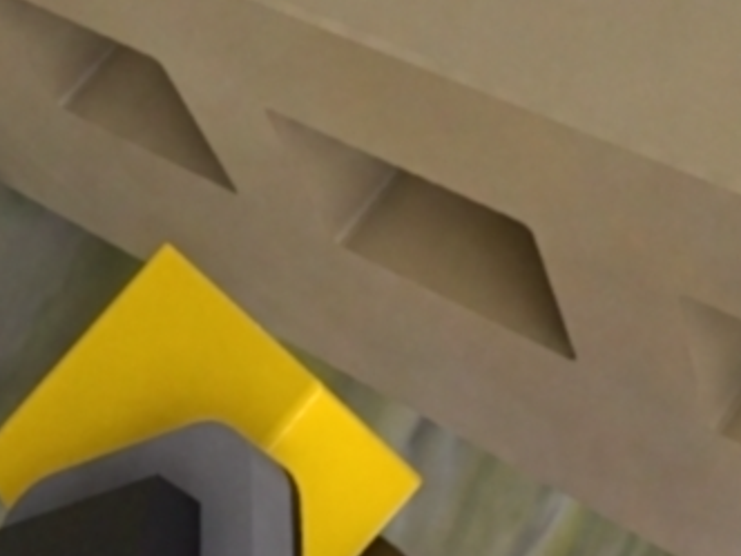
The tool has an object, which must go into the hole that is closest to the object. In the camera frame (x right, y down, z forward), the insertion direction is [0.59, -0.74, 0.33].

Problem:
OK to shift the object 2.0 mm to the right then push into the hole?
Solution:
No. Tilt the object's back end 4° to the right and 13° nearer to the camera, pivoting on its leading end. Roll it 9° clockwise, as seen from its back end. Then make that move, and guide it straight in.
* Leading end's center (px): (292, 358)
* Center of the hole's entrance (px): (420, 235)
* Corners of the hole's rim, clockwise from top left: (261, 104), (530, 225), (579, 364), (334, 243)
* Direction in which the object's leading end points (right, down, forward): [0.68, -0.73, 0.10]
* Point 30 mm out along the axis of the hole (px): (201, 513)
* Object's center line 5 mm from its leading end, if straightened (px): (254, 406)
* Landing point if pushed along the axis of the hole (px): (404, 218)
